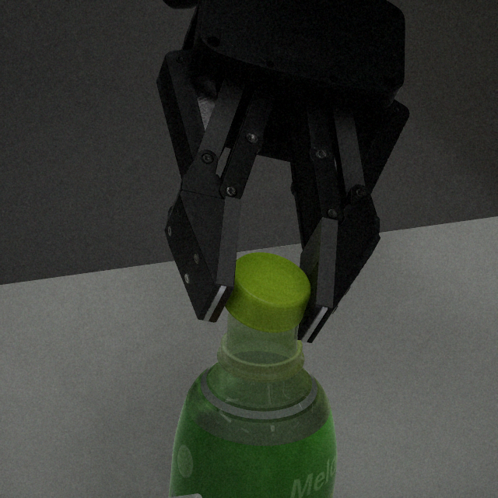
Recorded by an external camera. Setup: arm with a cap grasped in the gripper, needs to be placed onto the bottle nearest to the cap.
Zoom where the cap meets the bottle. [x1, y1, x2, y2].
[160, 240, 290, 370]
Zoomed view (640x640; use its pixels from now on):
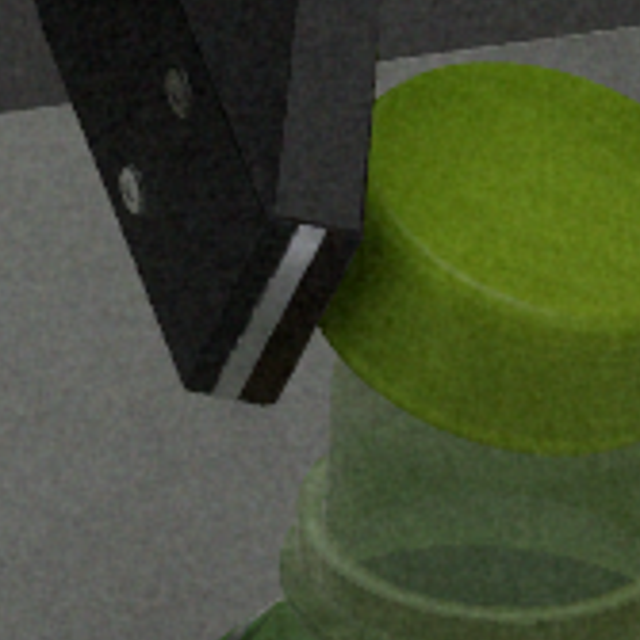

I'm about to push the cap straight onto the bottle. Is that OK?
No. Swing the cap's rear end 13° left and 10° away from the camera, pivoting on its lower end. Shift the cap 0.5 mm right. Then slide it straight on.
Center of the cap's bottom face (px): (504, 312)
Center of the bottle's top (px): (506, 389)
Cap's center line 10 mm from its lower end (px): (542, 210)
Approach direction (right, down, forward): [-0.05, 0.88, 0.48]
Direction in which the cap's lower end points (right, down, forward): [-0.26, 0.75, 0.61]
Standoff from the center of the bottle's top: 6.5 mm
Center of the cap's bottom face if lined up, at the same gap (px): (511, 312)
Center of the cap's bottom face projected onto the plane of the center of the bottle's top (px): (499, 388)
